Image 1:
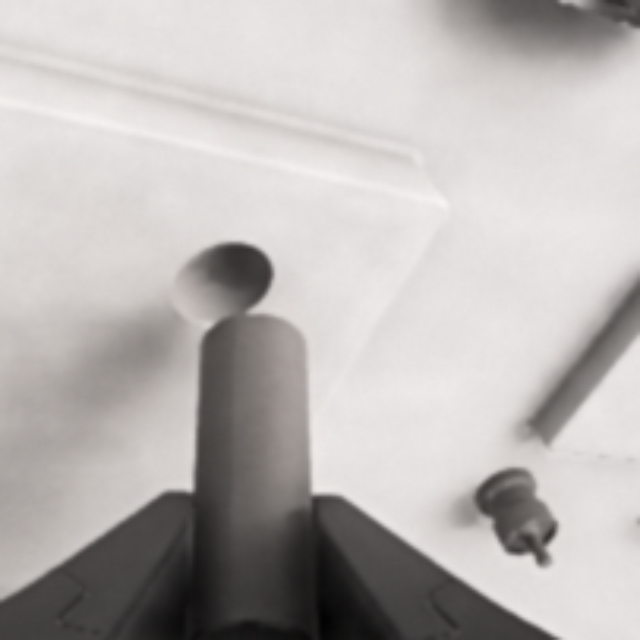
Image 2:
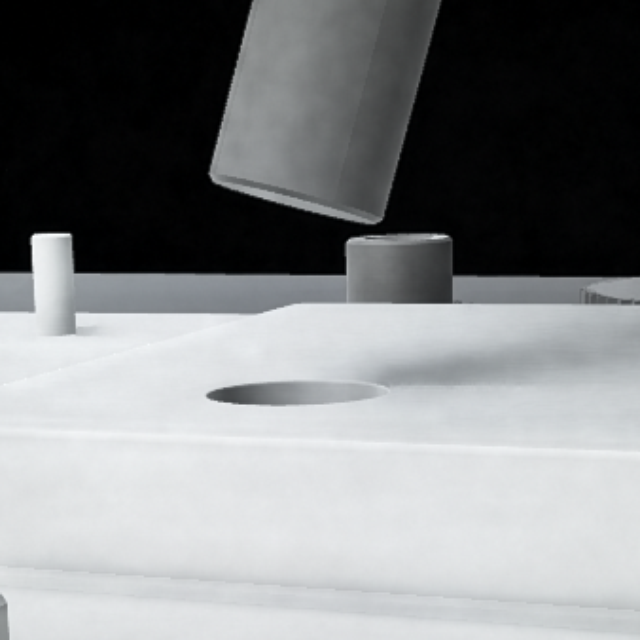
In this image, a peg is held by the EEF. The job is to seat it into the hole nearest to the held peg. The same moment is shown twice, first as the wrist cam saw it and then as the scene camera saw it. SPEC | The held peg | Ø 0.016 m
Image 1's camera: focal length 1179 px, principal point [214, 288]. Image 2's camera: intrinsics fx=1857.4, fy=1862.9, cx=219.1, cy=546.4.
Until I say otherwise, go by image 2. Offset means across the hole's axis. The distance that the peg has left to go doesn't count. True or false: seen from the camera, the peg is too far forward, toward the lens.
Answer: True

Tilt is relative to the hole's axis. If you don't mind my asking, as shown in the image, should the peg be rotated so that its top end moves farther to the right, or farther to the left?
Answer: Its top end should move 16° farther to the left.

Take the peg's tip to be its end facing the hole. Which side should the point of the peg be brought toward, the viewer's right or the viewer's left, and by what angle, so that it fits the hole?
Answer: The viewer's right, 16°

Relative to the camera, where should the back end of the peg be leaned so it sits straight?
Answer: Toward the camera

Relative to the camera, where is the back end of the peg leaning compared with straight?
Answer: Away from the camera

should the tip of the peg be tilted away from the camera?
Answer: yes
